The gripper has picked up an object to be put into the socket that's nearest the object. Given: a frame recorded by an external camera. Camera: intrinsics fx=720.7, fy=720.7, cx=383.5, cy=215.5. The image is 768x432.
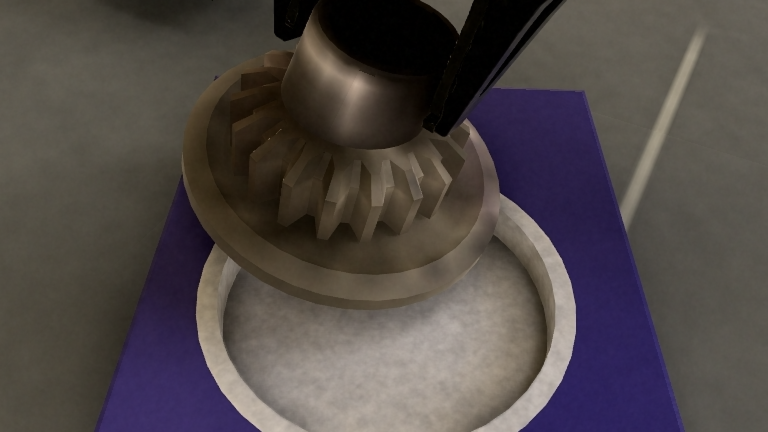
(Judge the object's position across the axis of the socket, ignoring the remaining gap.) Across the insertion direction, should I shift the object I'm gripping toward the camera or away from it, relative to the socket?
I should shift it toward the camera.
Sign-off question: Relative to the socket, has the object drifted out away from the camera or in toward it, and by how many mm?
Out away from the camera, 25 mm
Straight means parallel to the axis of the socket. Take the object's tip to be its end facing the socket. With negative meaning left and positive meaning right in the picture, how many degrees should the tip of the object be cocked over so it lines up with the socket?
13.2°
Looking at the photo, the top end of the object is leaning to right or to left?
right
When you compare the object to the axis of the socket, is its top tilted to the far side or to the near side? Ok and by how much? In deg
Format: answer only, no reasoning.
Near side, 5.3°
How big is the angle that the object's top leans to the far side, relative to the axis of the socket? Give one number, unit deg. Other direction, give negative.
-5.3
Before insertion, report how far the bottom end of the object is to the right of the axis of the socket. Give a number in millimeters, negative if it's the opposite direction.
-11
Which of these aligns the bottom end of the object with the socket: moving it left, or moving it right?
Right
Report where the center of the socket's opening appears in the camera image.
[387, 285]
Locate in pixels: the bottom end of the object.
[343, 173]
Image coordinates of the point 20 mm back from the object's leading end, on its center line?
[362, 115]
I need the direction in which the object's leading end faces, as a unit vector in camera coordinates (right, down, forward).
[-0.26, 0.62, 0.74]
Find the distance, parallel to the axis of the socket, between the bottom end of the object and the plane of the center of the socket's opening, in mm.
13 mm
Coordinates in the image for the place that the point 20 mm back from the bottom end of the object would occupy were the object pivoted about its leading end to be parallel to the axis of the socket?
[343, 108]
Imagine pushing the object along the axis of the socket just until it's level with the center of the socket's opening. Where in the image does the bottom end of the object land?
[344, 211]
